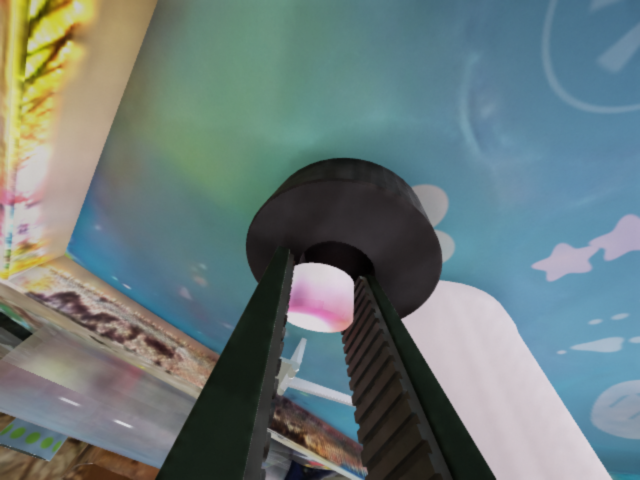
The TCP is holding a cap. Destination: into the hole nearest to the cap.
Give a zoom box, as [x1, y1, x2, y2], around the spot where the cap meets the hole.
[210, 200, 410, 400]
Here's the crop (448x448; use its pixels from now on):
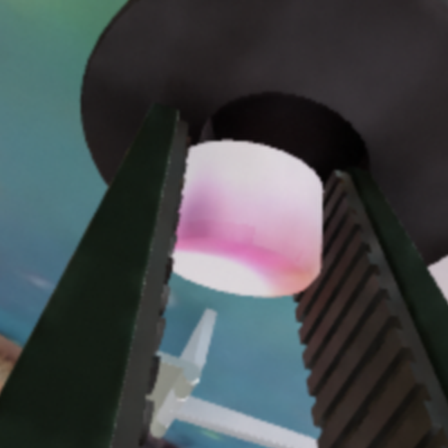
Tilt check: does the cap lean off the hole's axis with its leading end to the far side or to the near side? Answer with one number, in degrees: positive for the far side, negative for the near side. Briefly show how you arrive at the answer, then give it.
Leading end at [248, 183]
10 mm back along its center line: [240, 235]
If it were straight, that would be at [237, 227]
The difference has a component of 9.6 px to the far side
At about 3.82 px/mm, that's 9.6 / 3.82 = 2.5 mm
Its tail end leans asin(2.5 / 10) = 14° that way, so its leading end points to the near side
=> -14
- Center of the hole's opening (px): [282, 163]
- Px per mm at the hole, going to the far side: 3.8
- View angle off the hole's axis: 44 degrees
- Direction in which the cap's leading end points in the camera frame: [0.14, -0.76, 0.64]
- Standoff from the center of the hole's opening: 6.5 mm
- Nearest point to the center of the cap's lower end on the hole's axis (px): [278, 187]
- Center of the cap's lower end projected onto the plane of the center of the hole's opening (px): [254, 159]
